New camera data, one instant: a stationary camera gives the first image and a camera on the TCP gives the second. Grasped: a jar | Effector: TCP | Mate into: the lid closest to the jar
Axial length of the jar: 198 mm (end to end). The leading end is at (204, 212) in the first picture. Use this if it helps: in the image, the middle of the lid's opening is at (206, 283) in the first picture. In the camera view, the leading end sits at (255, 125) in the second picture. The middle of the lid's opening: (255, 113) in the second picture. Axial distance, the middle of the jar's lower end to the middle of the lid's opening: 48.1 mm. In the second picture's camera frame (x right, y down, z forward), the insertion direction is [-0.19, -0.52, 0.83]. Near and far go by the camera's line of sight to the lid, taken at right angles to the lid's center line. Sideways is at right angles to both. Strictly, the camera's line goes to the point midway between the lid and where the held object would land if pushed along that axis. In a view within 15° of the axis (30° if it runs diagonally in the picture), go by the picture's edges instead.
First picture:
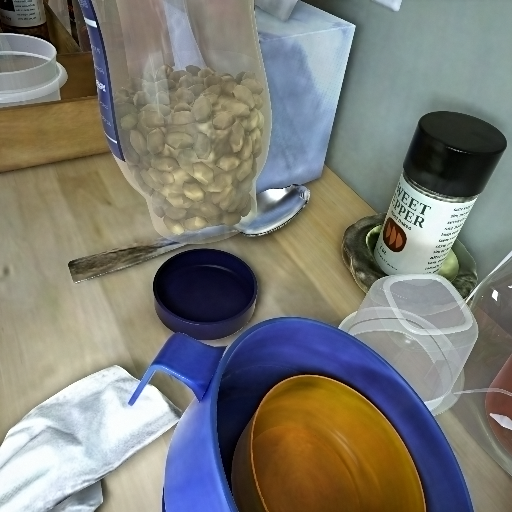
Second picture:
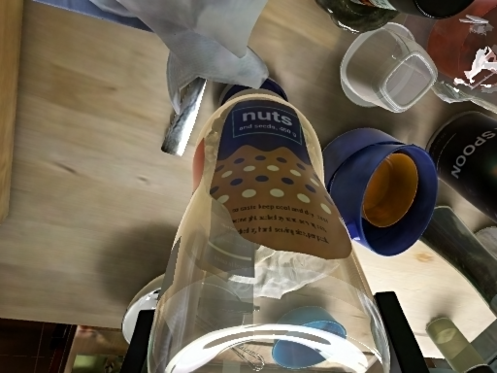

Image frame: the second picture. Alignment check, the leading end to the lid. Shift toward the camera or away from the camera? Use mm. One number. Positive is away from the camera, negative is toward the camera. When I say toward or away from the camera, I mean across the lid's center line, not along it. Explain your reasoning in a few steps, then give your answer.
The second picture: leading end at (255, 125), lid at (255, 113)
The first picture: leading end at (204, 212), lid at (206, 283)
Let g be the gap along the axis, d the offset away from the second picture's camera, and s the offset to the right in the second picture
s ≈ -5.0 mm
In the second picture it looks 8.7 mm out along the axis: 0.39 g + 0.92 d + 0.02 s = 8.7
In the first picture it looks 41.2 mm out along the axis: 0.68 g - 0.72 d - 0.15 s = 41.2
Solving: g = 48.0 mm, d = -10.8 mm
Answer: +10.8
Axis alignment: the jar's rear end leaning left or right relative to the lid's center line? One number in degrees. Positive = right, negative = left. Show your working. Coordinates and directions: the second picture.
Leading end at (255, 125)
50 mm back along its center line: (256, 155)
If it were straight, that would be at (270, 153)
The difference has a component of 13.2 px left
At about 1.49 px/mm, that's 13.2 / 1.49 = 8.9 mm
Its rear end leans asin(8.9 / 50) = 10° that way, so its leading end points right
Answer: -10
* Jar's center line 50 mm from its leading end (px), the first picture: (192, 130)
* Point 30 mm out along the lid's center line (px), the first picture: (207, 249)
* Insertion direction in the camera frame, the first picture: [-0.10, 0.72, 0.69]
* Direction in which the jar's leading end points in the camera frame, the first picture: [0.06, 0.78, 0.62]
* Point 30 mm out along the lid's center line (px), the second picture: (262, 125)
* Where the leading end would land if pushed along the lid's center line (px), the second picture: (245, 106)
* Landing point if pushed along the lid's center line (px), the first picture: (202, 270)
